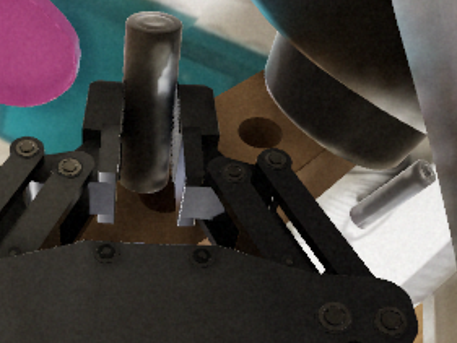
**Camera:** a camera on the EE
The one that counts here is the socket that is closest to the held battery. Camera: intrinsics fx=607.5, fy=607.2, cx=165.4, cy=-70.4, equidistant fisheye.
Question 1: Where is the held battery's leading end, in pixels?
x=142, y=182
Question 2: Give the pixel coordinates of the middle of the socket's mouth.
x=164, y=192
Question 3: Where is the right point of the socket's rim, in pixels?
x=190, y=194
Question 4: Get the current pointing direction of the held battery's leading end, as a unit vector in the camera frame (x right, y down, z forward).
[-0.07, 0.97, 0.24]
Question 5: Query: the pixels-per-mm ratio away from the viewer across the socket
2.7
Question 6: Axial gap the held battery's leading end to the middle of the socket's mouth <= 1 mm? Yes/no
no
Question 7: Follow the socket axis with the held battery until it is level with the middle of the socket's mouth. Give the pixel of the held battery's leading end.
x=142, y=197
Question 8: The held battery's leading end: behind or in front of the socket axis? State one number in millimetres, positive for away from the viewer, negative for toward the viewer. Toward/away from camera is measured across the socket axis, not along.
-2
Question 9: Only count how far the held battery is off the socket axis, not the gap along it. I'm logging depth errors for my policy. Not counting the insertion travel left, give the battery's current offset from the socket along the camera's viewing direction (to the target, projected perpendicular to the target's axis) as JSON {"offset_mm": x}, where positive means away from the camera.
{"offset_mm": -2}
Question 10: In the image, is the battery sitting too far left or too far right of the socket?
Left
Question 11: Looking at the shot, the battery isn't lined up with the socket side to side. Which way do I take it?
Right
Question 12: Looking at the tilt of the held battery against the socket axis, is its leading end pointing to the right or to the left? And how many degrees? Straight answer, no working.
0.5 degrees left
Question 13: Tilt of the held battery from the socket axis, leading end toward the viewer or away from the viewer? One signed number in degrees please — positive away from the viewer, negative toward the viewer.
-11.4
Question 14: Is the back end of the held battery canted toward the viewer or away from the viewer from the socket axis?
away
